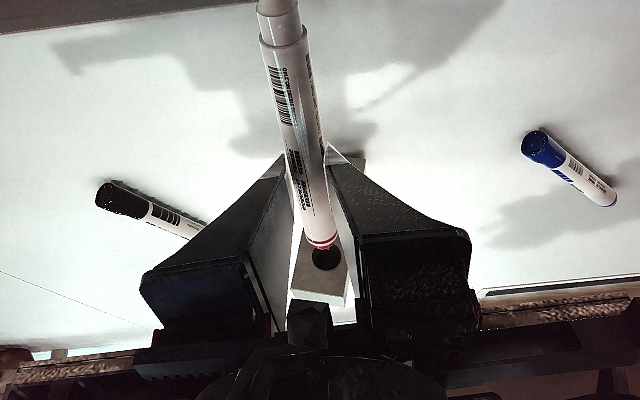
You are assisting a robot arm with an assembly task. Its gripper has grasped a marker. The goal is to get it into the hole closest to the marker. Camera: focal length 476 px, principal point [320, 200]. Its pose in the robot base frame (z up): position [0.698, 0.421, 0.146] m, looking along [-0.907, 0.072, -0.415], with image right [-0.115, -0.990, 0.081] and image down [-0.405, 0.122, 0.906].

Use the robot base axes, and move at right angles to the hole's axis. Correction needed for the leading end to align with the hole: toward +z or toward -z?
-z

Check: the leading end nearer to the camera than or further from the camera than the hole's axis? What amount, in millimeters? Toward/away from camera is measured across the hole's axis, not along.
nearer, 2.6 mm

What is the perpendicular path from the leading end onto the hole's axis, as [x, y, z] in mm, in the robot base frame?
[0.0, 0.5, -2.6]

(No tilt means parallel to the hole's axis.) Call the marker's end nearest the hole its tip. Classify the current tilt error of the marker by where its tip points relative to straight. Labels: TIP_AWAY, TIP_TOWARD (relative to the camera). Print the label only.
TIP_TOWARD

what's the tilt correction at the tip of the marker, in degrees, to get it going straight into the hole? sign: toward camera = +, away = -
-13°

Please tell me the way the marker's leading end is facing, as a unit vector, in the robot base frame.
[-0.97, 0.02, 0.23]

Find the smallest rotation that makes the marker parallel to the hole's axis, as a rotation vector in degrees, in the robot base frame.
[0, -13, -1]
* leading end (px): [322, 239]
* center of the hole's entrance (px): [326, 256]
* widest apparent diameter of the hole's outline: 29 px
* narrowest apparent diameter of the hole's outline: 28 px
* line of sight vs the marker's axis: 33 degrees
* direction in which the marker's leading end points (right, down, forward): [0.11, 0.61, 0.79]
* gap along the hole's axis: 34.6 mm
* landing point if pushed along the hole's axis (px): [327, 260]
